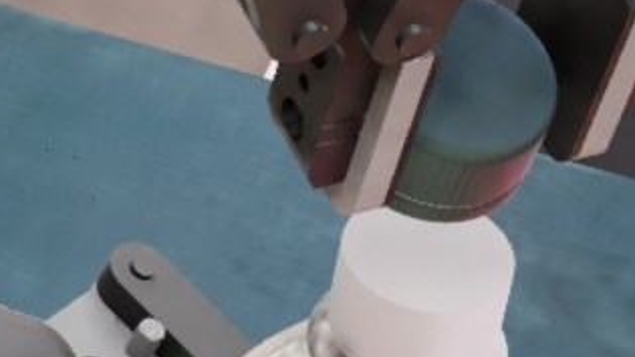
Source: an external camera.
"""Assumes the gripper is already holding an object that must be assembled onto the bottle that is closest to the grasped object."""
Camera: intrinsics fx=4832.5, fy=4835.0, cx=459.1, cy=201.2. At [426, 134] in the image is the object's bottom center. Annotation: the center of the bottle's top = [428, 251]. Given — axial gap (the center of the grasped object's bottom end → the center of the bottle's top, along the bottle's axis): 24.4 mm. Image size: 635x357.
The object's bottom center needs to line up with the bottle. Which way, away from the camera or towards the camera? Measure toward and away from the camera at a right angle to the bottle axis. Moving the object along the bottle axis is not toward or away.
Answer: away

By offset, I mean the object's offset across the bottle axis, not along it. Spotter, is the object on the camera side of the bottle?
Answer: Yes

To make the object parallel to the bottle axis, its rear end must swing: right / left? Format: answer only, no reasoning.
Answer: left

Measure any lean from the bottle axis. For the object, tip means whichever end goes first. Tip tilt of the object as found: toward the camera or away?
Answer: As found, the tip is tilted 14° away from the camera.

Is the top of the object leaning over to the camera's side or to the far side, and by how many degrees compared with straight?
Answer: To the camera's side, 14 degrees.
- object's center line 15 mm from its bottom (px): [456, 79]
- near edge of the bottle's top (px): [416, 308]
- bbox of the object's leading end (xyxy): [324, 45, 527, 225]
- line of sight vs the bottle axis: 49°
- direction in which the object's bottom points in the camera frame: [-0.30, 0.52, 0.80]
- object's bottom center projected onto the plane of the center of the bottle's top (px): [401, 255]
